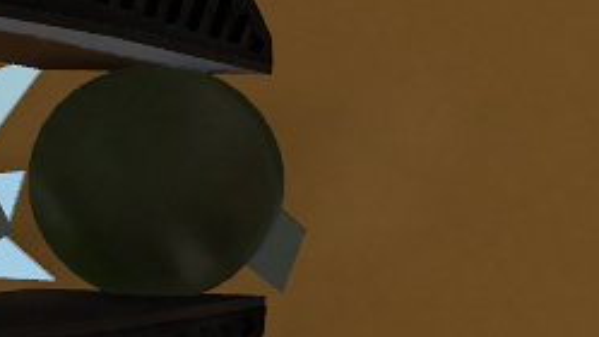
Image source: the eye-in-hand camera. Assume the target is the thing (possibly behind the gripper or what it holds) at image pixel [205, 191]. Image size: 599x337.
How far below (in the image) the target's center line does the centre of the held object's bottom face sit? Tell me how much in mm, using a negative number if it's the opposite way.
-2.4
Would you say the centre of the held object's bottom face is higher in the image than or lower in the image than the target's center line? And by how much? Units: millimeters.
2.4 mm higher
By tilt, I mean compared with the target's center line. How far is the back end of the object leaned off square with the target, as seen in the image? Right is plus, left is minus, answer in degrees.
-4°
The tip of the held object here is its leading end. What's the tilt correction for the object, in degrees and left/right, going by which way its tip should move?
4° left
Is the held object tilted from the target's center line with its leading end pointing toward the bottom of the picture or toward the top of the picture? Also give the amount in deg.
4° up
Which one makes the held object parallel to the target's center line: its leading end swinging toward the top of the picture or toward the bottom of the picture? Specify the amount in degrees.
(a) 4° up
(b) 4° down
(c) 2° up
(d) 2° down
b
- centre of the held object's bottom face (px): (165, 179)
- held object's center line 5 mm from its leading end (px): (156, 183)
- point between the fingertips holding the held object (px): (149, 181)
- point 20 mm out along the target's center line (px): (184, 196)
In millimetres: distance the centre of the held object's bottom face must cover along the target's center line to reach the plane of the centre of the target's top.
Unclear from nearly end-on: probably 14 to 40 mm. A side view would help.
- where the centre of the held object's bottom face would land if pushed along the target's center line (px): (199, 172)
